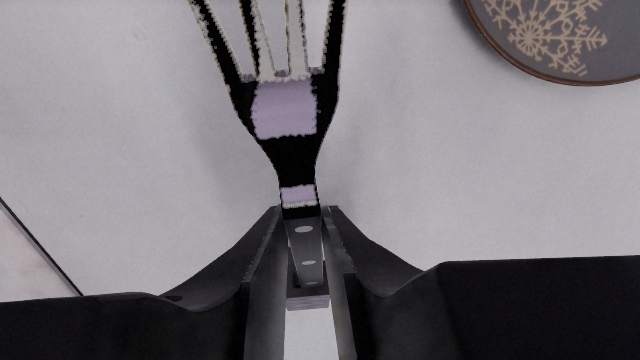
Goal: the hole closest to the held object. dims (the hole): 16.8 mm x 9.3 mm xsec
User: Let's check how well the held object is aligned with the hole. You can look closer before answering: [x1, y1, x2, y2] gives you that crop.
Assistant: [260, 230, 360, 330]
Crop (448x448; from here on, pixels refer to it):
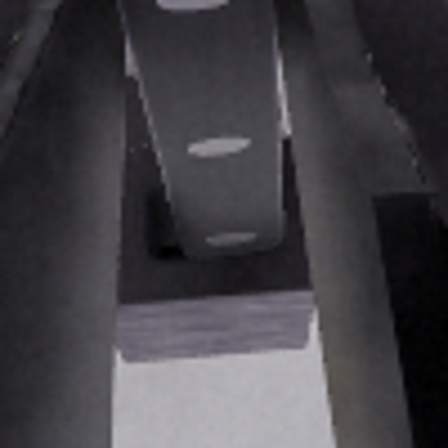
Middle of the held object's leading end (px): (232, 235)
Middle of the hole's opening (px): (207, 219)
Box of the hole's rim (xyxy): [142, 178, 274, 260]
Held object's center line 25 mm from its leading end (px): (226, 192)
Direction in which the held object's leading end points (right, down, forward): [0.01, 0.43, 0.90]

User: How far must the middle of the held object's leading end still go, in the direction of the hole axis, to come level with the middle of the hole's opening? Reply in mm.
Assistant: Hard to tell when looking along the axis: probably 0 to 6 mm. A look from the side would settle it.
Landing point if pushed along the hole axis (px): (232, 236)

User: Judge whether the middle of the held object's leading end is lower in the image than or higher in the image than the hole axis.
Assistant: Lower

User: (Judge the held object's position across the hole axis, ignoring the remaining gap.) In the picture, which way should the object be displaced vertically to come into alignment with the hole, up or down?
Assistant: Up

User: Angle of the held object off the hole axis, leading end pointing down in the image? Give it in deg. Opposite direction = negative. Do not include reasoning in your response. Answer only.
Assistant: +0.6

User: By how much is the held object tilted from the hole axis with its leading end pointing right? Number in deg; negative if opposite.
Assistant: +0.8
